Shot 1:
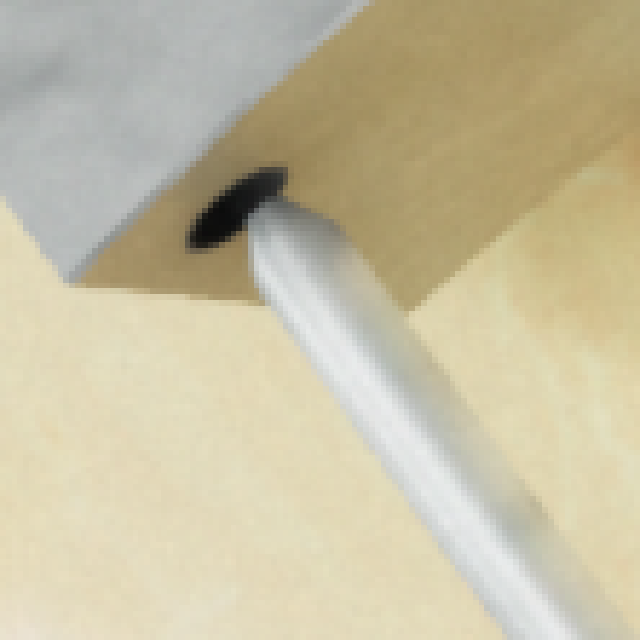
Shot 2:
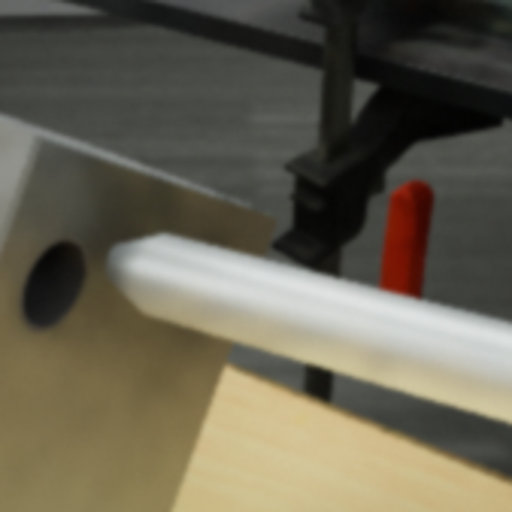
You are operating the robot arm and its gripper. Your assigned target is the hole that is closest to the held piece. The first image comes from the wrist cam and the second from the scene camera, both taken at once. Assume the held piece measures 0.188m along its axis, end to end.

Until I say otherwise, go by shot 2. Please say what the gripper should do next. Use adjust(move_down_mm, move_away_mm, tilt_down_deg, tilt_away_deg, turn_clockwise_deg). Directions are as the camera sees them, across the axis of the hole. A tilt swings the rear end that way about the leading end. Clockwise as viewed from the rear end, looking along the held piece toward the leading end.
adjust(3.5, -2.0, 6, 2, 0)
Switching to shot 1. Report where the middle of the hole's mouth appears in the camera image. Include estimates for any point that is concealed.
(236, 209)
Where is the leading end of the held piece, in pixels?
(267, 212)
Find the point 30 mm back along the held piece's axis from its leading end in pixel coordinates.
(506, 561)
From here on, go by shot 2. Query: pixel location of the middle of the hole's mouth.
(54, 284)
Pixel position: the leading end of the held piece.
(116, 262)
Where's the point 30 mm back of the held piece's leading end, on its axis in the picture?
(470, 362)
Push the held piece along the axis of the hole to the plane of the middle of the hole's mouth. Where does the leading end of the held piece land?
(85, 249)
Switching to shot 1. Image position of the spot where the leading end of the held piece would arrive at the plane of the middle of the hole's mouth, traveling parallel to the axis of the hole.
(241, 178)
